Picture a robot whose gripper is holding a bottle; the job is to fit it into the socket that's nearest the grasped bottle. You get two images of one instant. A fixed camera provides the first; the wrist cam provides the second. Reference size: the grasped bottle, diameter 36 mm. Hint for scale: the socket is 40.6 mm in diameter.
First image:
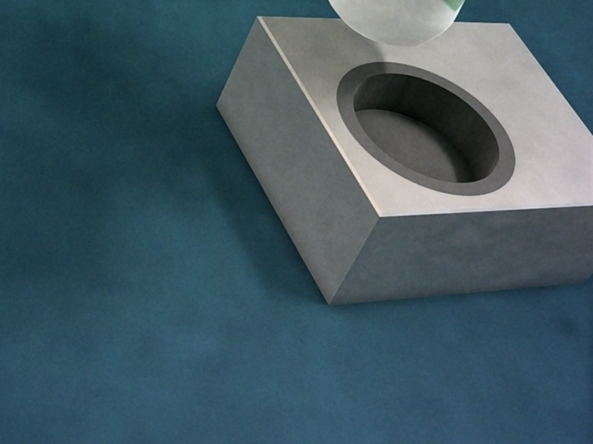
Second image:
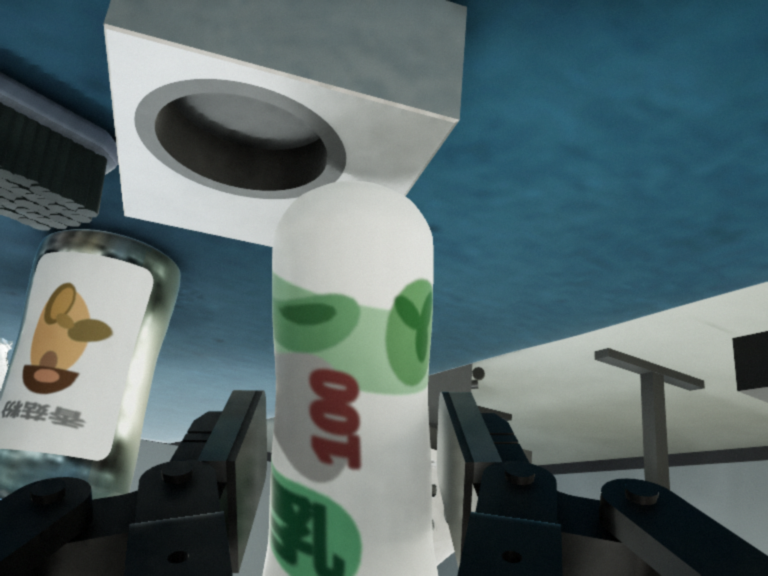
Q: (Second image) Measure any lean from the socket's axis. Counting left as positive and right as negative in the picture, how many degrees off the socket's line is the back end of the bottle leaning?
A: -7.3°
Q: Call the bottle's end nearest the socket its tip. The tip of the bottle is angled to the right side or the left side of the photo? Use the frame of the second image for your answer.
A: It is angled to the left side.
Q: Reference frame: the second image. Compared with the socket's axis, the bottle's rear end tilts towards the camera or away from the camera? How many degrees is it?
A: Away, 8.3°
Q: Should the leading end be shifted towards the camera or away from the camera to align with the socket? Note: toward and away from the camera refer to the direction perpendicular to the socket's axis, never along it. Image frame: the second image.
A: Away
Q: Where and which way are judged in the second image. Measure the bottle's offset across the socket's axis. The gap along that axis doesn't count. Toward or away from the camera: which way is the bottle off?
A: Toward the camera
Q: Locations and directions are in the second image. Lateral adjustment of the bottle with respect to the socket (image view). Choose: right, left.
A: Left
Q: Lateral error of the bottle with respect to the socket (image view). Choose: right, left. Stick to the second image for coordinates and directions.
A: Right
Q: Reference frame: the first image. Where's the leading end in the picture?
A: (370, 26)
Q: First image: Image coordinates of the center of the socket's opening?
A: (427, 126)
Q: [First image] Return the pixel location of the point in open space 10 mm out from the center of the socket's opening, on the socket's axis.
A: (443, 97)
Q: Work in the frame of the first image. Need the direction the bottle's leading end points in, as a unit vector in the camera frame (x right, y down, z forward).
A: [-0.41, 0.79, 0.46]
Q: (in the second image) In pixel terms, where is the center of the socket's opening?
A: (242, 147)
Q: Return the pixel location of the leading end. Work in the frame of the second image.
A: (353, 194)
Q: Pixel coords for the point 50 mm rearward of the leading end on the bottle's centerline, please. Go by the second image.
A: (352, 415)
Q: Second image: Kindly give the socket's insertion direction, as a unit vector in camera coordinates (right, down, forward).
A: [0.10, -0.92, 0.37]
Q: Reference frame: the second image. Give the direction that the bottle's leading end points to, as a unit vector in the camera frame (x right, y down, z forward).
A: [0.00, -0.98, 0.21]
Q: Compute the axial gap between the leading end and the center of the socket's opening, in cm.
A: 1.04 cm
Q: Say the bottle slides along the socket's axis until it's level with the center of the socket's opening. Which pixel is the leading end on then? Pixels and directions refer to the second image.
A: (358, 155)
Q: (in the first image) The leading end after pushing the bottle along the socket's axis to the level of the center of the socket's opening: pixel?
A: (354, 57)
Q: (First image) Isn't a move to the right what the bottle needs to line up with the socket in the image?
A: Yes
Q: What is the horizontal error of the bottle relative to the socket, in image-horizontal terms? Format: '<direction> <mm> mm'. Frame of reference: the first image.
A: left 24.8 mm
